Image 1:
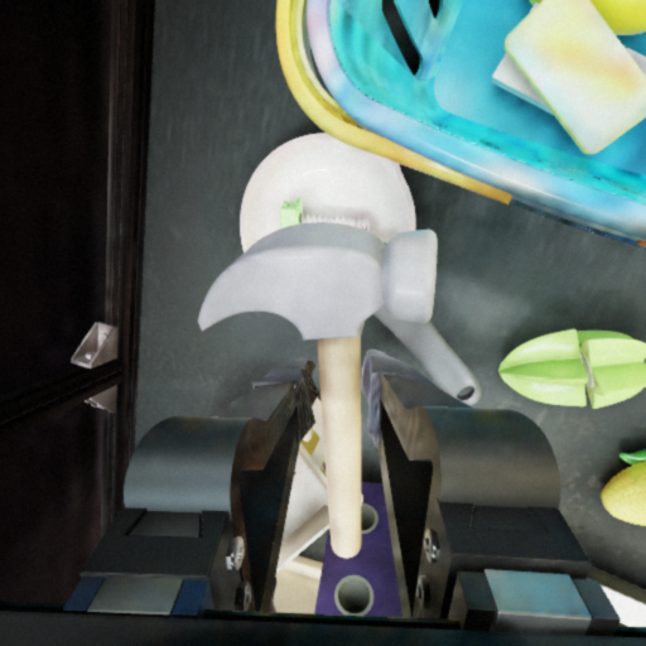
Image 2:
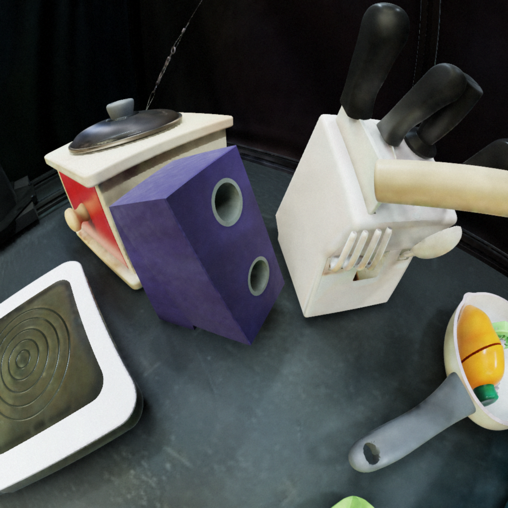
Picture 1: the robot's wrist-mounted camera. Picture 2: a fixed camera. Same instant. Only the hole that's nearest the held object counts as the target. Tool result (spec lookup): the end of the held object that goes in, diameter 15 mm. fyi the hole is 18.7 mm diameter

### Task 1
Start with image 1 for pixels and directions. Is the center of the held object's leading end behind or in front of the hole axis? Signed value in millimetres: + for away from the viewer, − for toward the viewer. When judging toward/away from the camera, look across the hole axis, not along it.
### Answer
-8.0

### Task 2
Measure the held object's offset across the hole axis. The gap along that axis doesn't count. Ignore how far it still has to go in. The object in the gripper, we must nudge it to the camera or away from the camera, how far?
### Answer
Away from the camera, 8.0 mm.

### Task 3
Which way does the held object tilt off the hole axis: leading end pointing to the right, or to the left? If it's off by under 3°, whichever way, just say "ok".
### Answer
ok
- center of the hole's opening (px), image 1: (354, 595)
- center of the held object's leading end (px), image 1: (346, 544)
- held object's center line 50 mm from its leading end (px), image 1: (342, 475)
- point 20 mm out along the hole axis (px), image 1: (351, 577)
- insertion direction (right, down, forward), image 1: [0.10, 0.86, 0.50]
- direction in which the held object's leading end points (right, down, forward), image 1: [0.06, 0.86, 0.50]
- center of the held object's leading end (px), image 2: (376, 180)
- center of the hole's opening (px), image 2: (228, 202)
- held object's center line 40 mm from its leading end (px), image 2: (489, 190)
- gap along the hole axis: 66.2 mm
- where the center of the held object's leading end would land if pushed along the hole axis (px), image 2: (220, 188)
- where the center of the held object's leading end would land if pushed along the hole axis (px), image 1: (354, 611)

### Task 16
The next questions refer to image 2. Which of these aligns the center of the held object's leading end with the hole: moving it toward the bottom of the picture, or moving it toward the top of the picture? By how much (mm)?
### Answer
down, 6.6 mm

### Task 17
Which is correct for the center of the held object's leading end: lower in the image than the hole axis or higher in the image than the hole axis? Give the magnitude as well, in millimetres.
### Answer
higher, 6.6 mm
